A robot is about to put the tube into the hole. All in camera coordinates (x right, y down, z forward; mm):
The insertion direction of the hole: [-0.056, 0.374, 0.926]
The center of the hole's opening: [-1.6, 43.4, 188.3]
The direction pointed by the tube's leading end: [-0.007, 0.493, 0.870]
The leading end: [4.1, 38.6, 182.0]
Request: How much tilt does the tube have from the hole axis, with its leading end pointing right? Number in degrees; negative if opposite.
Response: +2.8
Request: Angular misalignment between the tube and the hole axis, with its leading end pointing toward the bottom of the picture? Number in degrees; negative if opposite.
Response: +7.6
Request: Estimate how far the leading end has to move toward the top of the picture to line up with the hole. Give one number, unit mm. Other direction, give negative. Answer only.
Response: -2.1
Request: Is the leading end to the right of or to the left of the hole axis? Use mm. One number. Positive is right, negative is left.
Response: +5.3
